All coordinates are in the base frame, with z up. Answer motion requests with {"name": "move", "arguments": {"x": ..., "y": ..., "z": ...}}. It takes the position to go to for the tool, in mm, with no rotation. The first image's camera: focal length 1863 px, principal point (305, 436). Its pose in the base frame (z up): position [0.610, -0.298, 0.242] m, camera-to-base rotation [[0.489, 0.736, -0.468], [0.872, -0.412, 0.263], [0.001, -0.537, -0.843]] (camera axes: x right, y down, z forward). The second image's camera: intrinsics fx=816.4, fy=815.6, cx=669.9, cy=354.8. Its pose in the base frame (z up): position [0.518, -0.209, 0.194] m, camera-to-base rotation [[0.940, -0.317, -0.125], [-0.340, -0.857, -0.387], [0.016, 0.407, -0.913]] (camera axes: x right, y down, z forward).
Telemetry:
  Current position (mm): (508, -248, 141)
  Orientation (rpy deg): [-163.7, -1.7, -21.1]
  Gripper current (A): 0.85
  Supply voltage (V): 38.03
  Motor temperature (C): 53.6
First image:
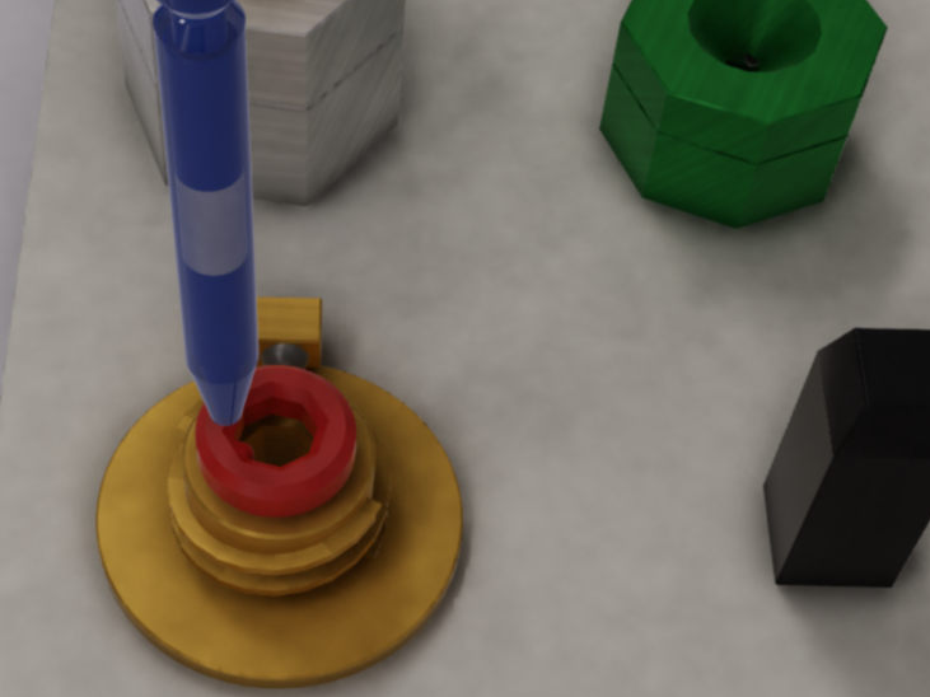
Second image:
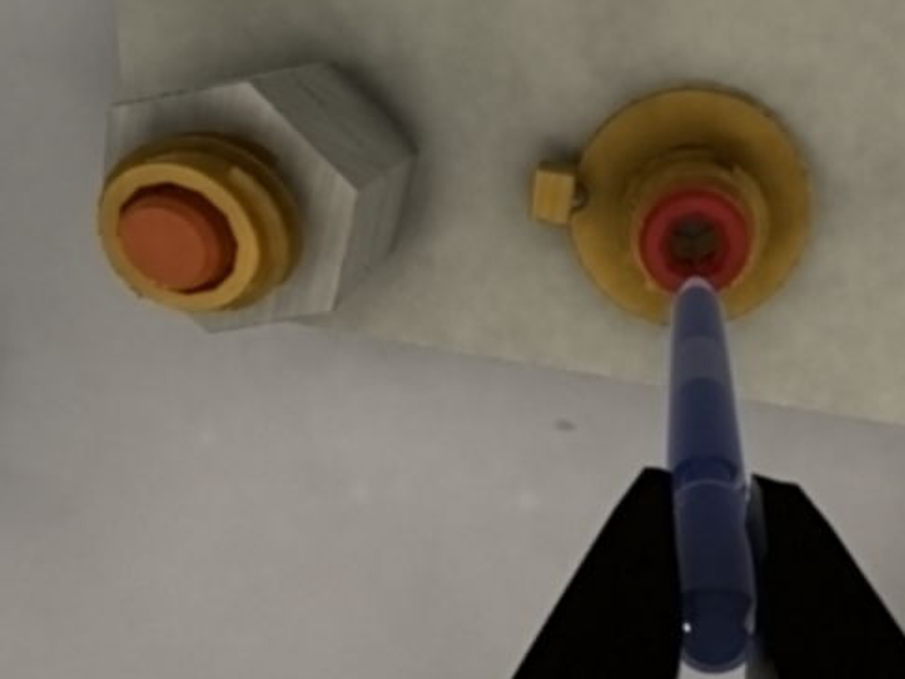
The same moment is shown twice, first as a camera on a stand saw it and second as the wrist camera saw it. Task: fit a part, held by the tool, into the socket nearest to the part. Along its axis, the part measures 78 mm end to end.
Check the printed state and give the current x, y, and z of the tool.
(508, -248, 141)

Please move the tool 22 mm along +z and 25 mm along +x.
{"name": "move", "arguments": {"x": 533, "y": -248, "z": 163}}

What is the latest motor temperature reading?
53.6 C

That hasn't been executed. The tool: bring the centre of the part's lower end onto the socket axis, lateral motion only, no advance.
{"name": "move", "arguments": {"x": 510, "y": -243, "z": 141}}
